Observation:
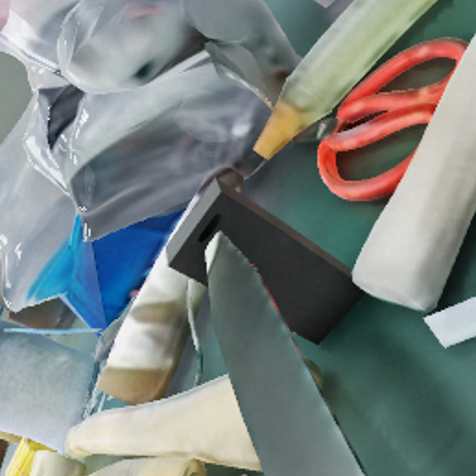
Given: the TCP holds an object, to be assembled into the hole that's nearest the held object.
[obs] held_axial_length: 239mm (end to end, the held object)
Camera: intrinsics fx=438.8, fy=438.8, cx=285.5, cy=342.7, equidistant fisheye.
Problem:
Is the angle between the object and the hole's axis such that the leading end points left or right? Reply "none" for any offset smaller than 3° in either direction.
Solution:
left

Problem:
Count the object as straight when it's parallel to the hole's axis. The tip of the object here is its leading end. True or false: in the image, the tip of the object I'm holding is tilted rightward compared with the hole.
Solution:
False

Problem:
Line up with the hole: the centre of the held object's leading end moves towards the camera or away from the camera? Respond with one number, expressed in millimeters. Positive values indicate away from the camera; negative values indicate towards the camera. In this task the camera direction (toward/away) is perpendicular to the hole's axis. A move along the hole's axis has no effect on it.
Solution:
0
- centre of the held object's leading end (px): (213, 241)
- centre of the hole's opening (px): (210, 228)
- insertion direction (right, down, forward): [-0.25, -0.61, 0.75]
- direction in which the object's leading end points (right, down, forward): [-0.33, -0.59, 0.74]
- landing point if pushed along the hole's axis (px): (210, 228)
